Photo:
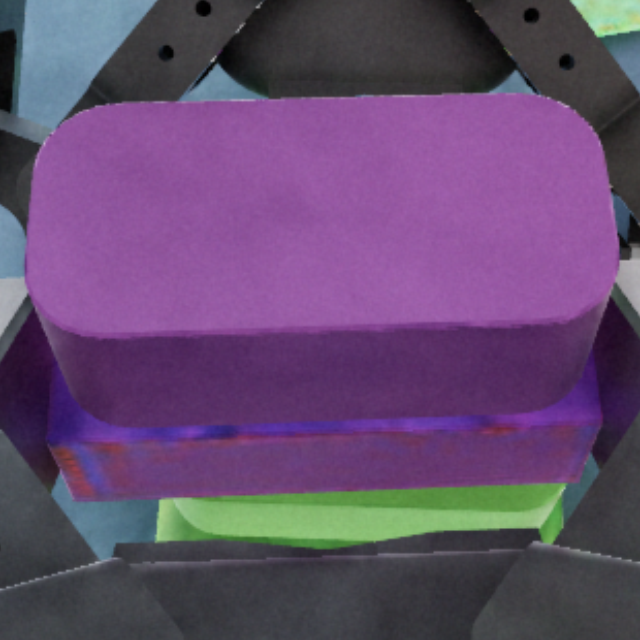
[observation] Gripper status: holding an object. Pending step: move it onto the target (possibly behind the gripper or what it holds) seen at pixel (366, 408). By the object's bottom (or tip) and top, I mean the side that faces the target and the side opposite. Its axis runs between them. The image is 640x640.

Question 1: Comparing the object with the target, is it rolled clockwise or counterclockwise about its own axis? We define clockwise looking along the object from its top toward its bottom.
counterclockwise
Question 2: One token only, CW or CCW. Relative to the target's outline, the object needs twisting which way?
CW
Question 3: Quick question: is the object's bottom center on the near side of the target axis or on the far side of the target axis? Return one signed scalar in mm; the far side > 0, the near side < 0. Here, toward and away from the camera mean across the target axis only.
-2
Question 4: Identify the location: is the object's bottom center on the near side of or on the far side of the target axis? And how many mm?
near side, 2 mm
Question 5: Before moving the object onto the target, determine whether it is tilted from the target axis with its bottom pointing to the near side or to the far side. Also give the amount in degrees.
near side, 6 deg
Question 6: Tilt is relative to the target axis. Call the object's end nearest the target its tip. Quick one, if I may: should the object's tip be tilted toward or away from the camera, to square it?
Away
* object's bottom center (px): (325, 381)
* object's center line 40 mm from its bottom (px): (320, 215)
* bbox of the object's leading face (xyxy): [72, 270, 581, 504]
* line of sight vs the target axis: 19 deg
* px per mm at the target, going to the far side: 6.5
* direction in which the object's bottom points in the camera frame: [-0.02, 0.48, 0.88]
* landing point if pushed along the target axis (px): (327, 424)
